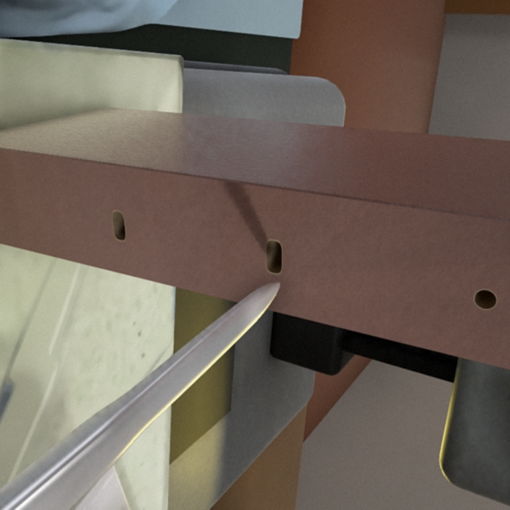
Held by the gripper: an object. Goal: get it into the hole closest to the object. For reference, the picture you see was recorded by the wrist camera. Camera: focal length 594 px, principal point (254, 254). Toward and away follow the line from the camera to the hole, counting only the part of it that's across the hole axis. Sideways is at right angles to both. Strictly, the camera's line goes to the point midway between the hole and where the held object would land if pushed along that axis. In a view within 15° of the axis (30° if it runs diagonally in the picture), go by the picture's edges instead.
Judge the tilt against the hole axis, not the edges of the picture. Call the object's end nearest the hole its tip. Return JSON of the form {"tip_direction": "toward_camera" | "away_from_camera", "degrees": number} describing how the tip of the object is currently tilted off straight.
{"tip_direction": "away_from_camera", "degrees": 6.9}
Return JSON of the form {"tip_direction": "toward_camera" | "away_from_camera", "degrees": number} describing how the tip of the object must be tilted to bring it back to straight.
{"tip_direction": "toward_camera", "degrees": 6.9}
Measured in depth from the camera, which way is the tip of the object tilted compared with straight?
Away from the camera
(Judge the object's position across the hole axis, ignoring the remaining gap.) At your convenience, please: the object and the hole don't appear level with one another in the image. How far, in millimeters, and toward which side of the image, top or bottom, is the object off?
Toward the bottom, 4.6 mm
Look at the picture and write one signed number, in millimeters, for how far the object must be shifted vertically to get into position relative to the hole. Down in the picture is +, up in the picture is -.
-4.6 mm
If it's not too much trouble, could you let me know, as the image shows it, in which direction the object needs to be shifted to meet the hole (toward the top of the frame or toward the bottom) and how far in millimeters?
Toward the top of the frame, 4.6 mm
